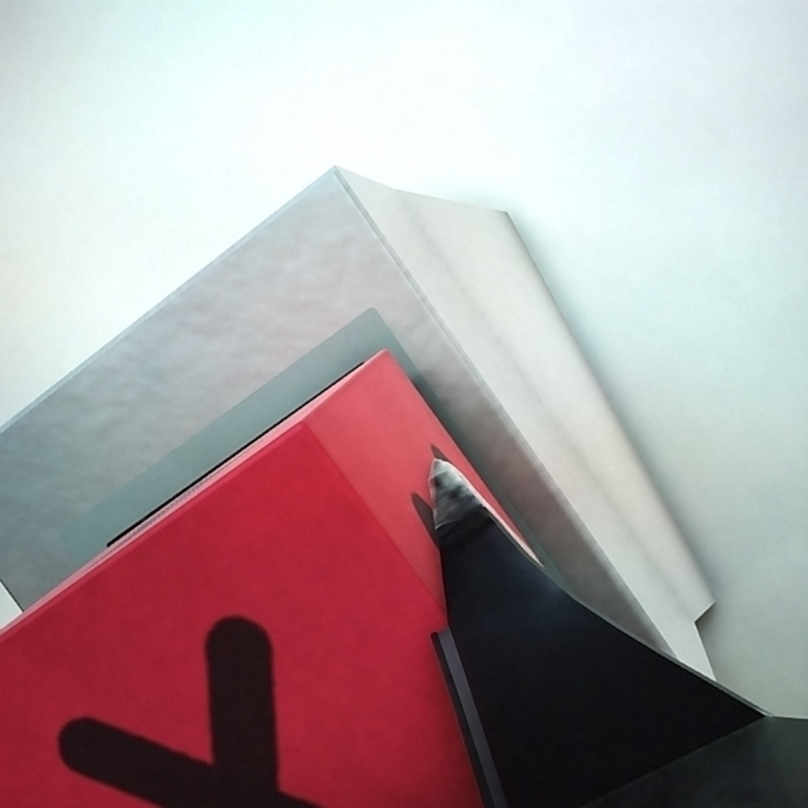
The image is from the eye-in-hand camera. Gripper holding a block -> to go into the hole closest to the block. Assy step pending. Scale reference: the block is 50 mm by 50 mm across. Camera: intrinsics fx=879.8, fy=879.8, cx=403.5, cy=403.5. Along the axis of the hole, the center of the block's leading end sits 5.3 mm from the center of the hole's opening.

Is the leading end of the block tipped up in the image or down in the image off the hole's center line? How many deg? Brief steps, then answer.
Leading end at [349, 589]
30 mm back along its center line: [300, 695]
If it were straight, that would be at [286, 690]
The difference has a component of 3.4 px down in the image
At about 8.49 px/mm, that's 3.4 / 8.49 = 0.4 mm
Its tail end leans asin(0.4 / 30) = 1° that way, so its leading end points up in the image
=> 1 deg up
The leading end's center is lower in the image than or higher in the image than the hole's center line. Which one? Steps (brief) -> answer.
Leading end at [349, 589], hole at [327, 595]
Gap along the axis ≈ 5.3 mm
Pushed straight in, it lands at [357, 576]
Its miss has a component of 21.1 px up in the image
Scale that way ≈ 6.36 px/mm
Offset = 21.1 / 6.36 = 3.3 mm
=> higher
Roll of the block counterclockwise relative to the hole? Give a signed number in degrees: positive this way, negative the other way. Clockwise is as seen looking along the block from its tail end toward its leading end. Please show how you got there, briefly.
Across its leading end, its midline runs from [244, 449] to [450, 726]
Matched to the hole, that would run from [245, 448] to [449, 726]
So it's rolled about 0°
=> 0
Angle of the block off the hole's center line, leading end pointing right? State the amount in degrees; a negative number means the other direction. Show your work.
Leading end at [349, 589]
30 mm back along its center line: [300, 695]
If it were straight, that would be at [286, 690]
The difference has a component of 14.6 px right
At about 8.82 px/mm, that's 14.6 / 8.82 = 1.7 mm
Its tail end leans asin(1.7 / 30) = 3° that way, so its leading end points left
=> -3
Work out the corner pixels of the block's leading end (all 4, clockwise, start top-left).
[113, 543], [386, 347], [596, 638], [315, 807]
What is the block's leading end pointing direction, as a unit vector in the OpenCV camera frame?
[0.12, -0.18, 0.98]
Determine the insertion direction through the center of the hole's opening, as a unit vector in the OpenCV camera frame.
[0.17, -0.16, 0.97]
